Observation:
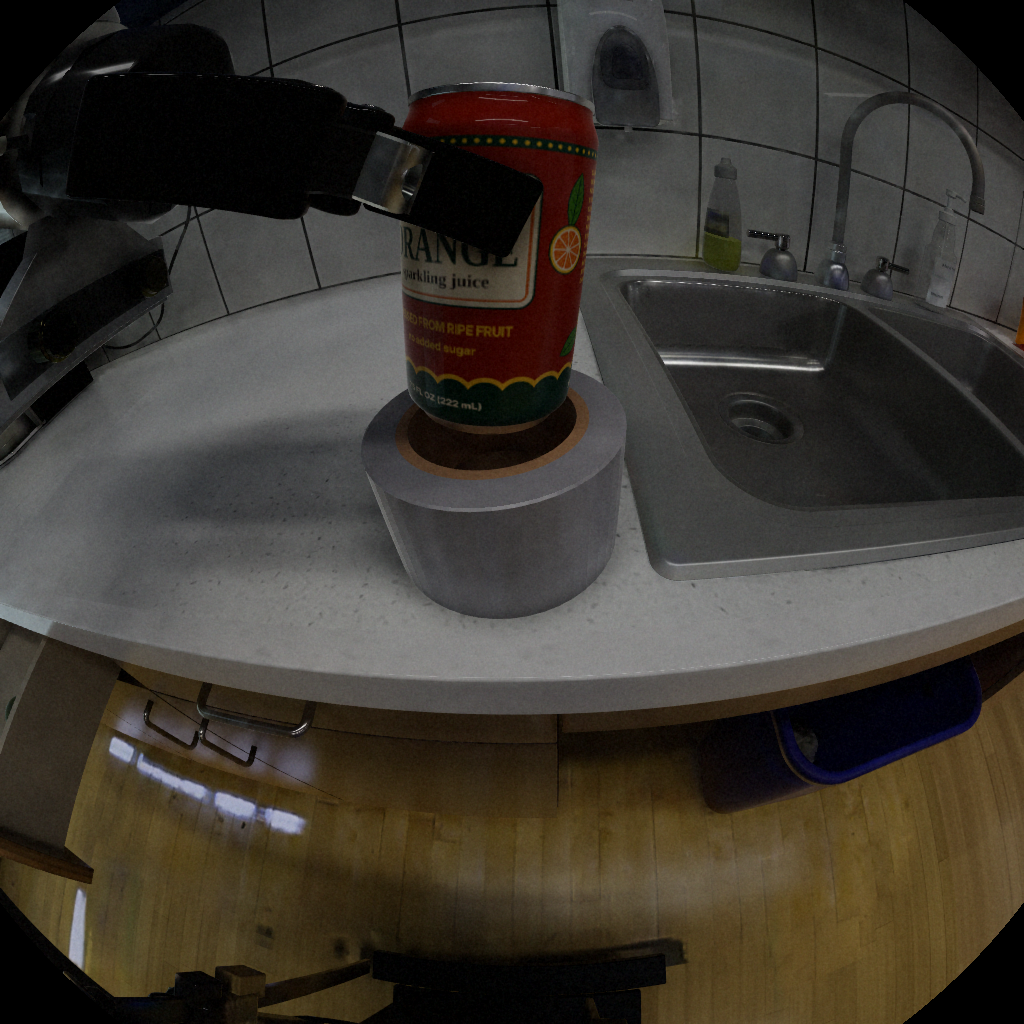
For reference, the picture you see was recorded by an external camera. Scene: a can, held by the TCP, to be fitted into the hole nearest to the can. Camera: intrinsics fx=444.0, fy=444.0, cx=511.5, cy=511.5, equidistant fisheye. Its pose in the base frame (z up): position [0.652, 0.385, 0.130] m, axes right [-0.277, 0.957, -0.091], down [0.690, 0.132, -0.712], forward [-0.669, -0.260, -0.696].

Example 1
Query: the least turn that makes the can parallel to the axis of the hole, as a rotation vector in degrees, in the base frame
[7, 4, 0]
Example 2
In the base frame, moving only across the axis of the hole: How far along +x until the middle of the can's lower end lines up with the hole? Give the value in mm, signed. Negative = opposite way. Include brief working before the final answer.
Move right ≈ 0.3 mm, along [-0.39, 0.92, 0.00]
Move farther from the camera ≈ -2.9 mm, along [-0.92, -0.39, 0.00]
x: 0.3 × -0.39 + -2.9 × -0.92 = 2.6 mm
=> 2.6
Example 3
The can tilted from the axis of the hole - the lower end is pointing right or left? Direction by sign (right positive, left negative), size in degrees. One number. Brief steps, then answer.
Lower end at (487, 400)
50 mm back along its center line: (492, 266)
If it were straight, that would be at (468, 268)
The difference has a component of 23.3 px right
At about 3.17 px/mm, that's 23.3 / 3.17 = 7.4 mm
Its upper end leans asin(7.4 / 50) = 9° that way, so its lower end points left
=> -9
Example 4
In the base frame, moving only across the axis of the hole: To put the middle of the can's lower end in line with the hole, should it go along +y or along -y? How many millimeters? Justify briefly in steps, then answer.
Move right ≈ 0.3 mm, along [-0.39, 0.92, 0.00]
Move farther from the camera ≈ -2.9 mm, along [-0.92, -0.39, 0.00]
y: 0.3 × 0.92 + -2.9 × -0.39 = 1.4 mm
=> +y, 1.4 mm
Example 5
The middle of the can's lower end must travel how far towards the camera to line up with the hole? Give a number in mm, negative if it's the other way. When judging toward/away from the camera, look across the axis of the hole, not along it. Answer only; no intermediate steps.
2.9
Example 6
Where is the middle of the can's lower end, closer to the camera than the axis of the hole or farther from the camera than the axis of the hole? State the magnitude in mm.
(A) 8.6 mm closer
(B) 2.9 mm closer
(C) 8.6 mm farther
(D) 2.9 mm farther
D
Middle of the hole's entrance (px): (490, 416)
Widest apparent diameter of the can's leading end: 133 px
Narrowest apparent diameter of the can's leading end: 63 px
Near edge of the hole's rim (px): (498, 468)
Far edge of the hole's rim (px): (485, 378)
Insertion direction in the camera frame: [0.09, 0.71, 0.70]
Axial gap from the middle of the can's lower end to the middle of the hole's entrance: 5.4 mm
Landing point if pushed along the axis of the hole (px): (489, 412)
